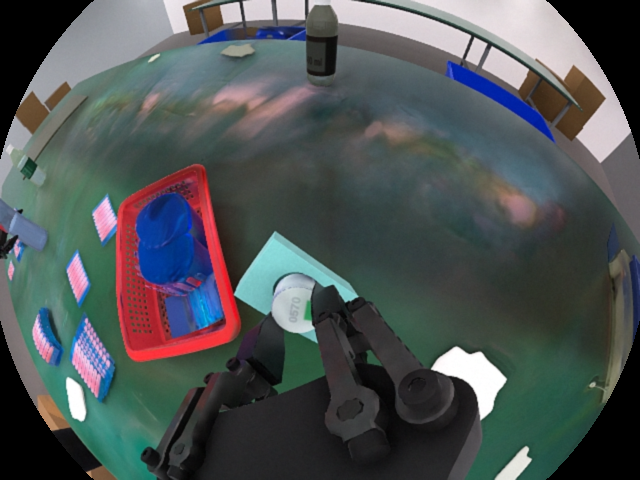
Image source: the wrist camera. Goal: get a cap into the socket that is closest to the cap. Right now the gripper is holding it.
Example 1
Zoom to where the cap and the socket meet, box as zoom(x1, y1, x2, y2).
zoom(230, 230, 360, 360)
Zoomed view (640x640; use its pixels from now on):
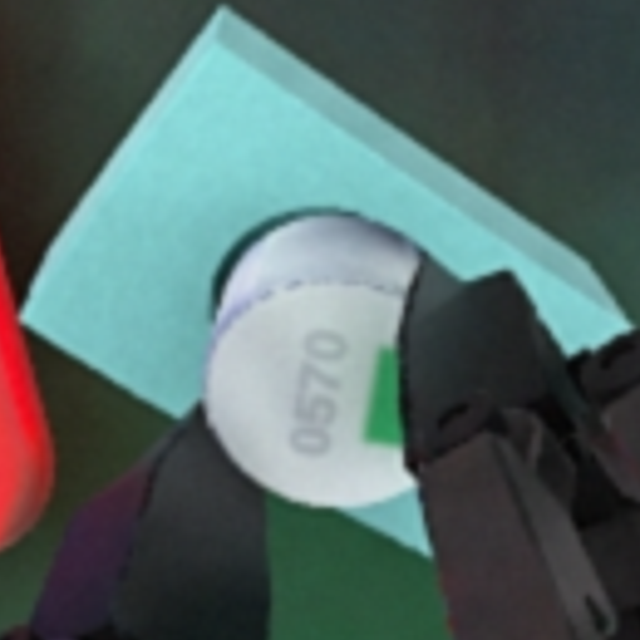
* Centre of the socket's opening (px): [318, 309]
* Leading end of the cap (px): [338, 325]
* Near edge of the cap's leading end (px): [324, 213]
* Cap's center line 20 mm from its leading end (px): [332, 394]
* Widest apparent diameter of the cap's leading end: 237 px
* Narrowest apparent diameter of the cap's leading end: 213 px
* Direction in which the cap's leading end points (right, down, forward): [-0.05, -0.18, 0.98]
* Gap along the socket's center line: 24.3 mm
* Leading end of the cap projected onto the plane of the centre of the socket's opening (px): [327, 255]
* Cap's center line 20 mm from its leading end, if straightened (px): [351, 399]
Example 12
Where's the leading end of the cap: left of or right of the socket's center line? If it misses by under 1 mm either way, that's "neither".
Right
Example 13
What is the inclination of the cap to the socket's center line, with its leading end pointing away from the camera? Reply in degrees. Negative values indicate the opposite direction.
3
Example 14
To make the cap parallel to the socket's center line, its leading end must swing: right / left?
Left
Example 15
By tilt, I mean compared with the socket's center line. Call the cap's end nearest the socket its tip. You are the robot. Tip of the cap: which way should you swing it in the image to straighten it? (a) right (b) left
b
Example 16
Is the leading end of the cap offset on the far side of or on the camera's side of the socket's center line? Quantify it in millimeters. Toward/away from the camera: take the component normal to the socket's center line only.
Camera's side, 9.0 mm
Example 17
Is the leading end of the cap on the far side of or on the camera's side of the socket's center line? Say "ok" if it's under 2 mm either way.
Camera's side
